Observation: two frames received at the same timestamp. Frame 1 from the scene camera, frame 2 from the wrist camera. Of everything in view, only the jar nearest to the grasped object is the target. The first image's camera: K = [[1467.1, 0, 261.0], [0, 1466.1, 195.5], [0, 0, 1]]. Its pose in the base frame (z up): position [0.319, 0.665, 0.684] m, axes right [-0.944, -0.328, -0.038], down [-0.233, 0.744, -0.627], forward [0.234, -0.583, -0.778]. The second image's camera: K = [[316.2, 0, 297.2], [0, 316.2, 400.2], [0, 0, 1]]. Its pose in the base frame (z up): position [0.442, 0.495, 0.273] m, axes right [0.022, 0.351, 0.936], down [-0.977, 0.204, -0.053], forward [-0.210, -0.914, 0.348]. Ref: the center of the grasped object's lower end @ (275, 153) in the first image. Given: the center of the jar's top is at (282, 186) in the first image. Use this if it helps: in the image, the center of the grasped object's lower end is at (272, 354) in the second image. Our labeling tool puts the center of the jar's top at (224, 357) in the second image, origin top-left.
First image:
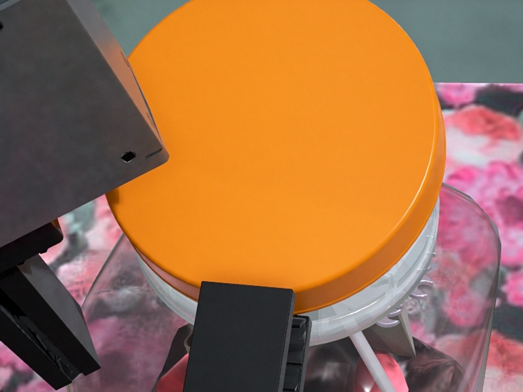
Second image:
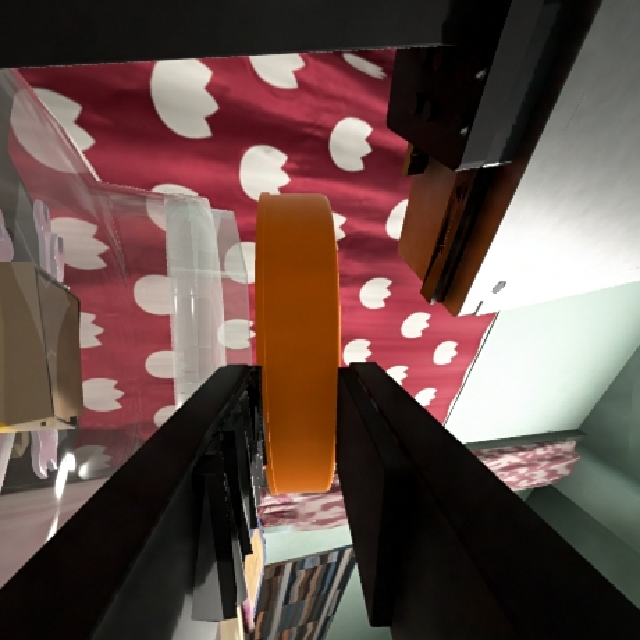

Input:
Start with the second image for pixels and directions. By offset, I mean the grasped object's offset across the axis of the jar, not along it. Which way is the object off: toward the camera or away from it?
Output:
Toward the camera, 2.3 mm.
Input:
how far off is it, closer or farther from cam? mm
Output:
closer, 2.3 mm
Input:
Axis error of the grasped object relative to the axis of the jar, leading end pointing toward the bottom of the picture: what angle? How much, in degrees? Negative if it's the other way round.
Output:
1
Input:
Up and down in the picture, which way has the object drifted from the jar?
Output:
Up
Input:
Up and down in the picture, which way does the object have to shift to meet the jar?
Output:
Down
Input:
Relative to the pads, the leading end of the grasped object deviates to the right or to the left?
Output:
left
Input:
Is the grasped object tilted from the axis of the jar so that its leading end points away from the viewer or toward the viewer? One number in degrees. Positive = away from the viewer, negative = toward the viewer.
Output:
20
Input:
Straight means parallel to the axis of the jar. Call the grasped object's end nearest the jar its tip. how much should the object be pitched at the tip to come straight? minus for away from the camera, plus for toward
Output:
+20°
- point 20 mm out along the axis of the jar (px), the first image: (281, 148)
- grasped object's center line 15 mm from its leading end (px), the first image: (267, 136)
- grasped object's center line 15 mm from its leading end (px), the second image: (308, 353)
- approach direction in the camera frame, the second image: [-0.94, 0.05, -0.35]
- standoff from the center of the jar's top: 19.6 mm
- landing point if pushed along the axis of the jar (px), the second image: (225, 354)
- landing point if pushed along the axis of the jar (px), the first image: (277, 190)
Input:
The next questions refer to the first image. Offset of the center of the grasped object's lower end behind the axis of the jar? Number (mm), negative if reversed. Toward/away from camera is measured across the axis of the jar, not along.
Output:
-1.6
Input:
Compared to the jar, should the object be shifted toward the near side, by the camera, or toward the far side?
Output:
Toward the far side, 1.6 mm.
